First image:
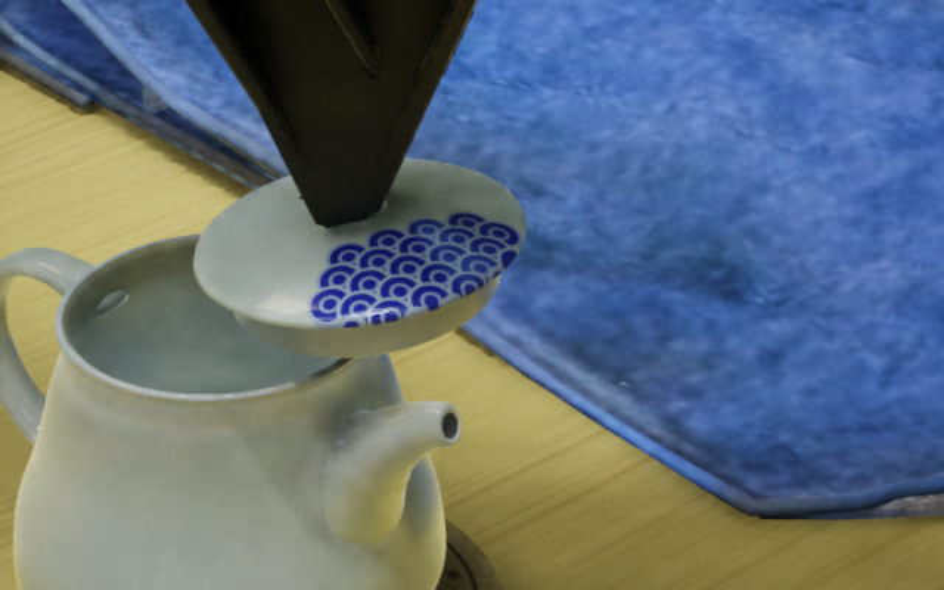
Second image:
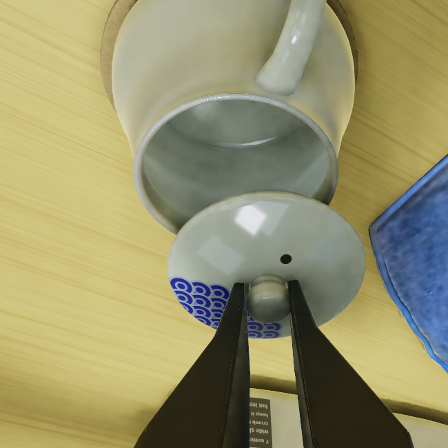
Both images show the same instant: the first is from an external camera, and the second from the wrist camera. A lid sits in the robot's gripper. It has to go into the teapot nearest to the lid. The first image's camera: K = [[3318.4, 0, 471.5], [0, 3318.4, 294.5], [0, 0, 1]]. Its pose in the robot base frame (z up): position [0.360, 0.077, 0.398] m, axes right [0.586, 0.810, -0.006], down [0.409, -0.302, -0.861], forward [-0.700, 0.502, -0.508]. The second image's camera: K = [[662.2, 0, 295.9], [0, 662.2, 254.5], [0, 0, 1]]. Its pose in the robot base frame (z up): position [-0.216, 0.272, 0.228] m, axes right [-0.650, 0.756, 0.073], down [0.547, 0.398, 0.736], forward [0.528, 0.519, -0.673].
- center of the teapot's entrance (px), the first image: [218, 311]
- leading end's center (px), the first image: [366, 290]
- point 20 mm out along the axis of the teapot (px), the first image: [213, 220]
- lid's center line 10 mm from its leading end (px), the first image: [360, 245]
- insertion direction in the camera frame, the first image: [0.01, 0.86, 0.51]
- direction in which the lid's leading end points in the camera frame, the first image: [0.11, 0.86, 0.49]
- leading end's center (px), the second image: [266, 249]
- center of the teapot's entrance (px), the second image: [237, 181]
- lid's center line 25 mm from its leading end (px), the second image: [268, 303]
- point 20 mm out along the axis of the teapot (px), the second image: [238, 227]
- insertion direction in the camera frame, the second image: [-0.07, -0.74, 0.67]
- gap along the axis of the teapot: 3.7 mm
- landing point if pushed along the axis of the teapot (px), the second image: [266, 241]
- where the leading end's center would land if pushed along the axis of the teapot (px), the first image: [367, 307]
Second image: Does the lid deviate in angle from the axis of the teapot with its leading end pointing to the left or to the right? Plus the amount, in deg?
right, 0.8°
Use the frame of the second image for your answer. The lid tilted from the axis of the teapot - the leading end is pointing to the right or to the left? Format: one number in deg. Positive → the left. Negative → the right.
-0.8
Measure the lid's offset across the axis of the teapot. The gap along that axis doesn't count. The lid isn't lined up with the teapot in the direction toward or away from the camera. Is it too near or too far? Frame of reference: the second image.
Too far
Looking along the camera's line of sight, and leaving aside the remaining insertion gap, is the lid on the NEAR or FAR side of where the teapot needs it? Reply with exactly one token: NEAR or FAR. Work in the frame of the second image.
FAR
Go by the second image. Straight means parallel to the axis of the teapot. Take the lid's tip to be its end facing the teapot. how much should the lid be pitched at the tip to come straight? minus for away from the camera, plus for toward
+5.9°
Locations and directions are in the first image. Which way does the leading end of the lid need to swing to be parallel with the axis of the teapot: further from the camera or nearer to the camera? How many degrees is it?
further, 1.1°
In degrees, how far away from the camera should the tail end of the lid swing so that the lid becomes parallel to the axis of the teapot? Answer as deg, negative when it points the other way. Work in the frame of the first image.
-1.1
